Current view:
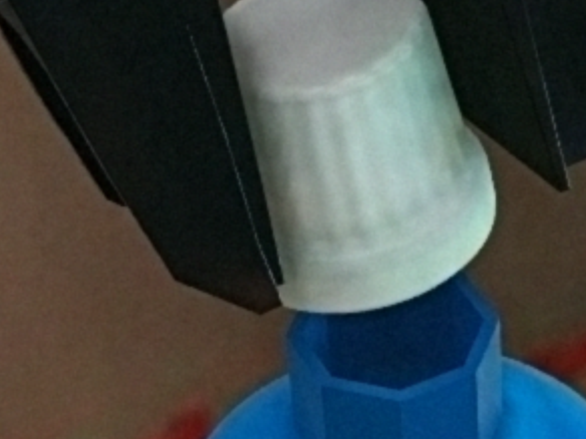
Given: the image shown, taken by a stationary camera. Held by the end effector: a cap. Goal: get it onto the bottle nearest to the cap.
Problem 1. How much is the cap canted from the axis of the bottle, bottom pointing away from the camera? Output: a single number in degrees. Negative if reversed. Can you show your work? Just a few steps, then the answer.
If it were straight, the cap would be seen about 49° from end-on
It's seen about 53° from end-on
Its upper end leans 53 - 49 = 4° away from the camera, so its bottom points towards the camera
=> -4

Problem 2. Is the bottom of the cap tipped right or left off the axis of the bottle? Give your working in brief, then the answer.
Bottom at (362, 230)
20 mm back along its center line: (321, 59)
If it were straight, that would be at (351, 62)
The difference has a component of 29.9 px left
At about 11.03 px/mm, that's 29.9 / 11.03 = 2.7 mm
Its upper end leans asin(2.7 / 20) = 8° that way, so its bottom points right
=> Right

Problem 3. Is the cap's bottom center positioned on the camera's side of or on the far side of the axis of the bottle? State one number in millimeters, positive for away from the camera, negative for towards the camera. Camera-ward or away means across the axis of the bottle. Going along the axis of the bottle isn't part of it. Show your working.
Bottom at (362, 230), bottle at (392, 327)
Gap along the axis ≈ 10.9 mm
Pushed straight on, it lands at (368, 314)
Its miss has a component of 13.8 px away from the camera
Scale that way ≈ 7.01 px/mm
Offset = 13.8 / 7.01 = 2.0 mm
=> 2.0

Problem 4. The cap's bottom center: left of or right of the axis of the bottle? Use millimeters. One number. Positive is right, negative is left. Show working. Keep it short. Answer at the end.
Bottom at (362, 230), bottle at (392, 327)
Gap along the axis ≈ 10.9 mm
Pushed straight on, it lands at (368, 314)
Its miss has a component of 23.7 px left
Scale that way ≈ 10.33 px/mm
Offset = 23.7 / 10.33 = 2.3 mm
=> -2.3

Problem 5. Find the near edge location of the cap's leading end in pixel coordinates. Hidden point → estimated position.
(366, 317)

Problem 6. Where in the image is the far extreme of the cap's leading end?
(358, 149)

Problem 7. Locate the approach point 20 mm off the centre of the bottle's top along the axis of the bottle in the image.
(383, 167)

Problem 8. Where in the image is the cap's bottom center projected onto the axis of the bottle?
(387, 242)
